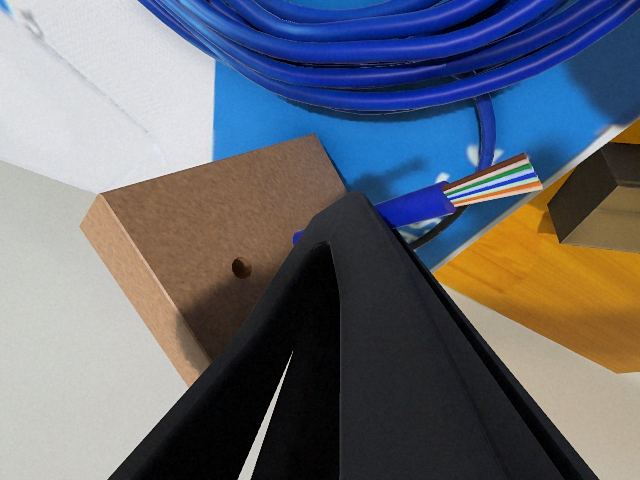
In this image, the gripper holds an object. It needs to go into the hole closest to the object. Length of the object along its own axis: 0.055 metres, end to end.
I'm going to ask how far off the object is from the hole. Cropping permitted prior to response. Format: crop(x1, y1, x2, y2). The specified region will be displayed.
crop(210, 180, 370, 340)
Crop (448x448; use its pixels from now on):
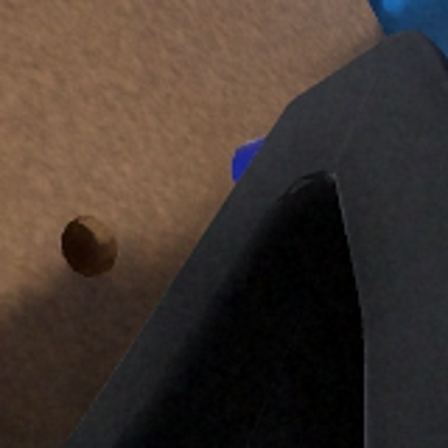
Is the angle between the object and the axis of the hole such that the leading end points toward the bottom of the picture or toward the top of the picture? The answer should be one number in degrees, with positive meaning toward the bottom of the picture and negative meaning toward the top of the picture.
-5
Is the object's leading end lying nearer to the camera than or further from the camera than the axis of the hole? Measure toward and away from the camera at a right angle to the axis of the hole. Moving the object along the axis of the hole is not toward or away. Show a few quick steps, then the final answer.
Leading end at (255, 171), hole at (89, 246)
Gap along the axis ≈ 33.3 mm
Pushed straight in, it lands at (77, 253)
Its miss has a component of 14.0 px nearer to the camera
Scale that way ≈ 6.94 px/mm
Offset = 14.0 / 6.94 = 2.0 mm
Answer: nearer
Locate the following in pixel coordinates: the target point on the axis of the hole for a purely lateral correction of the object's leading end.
(267, 163)
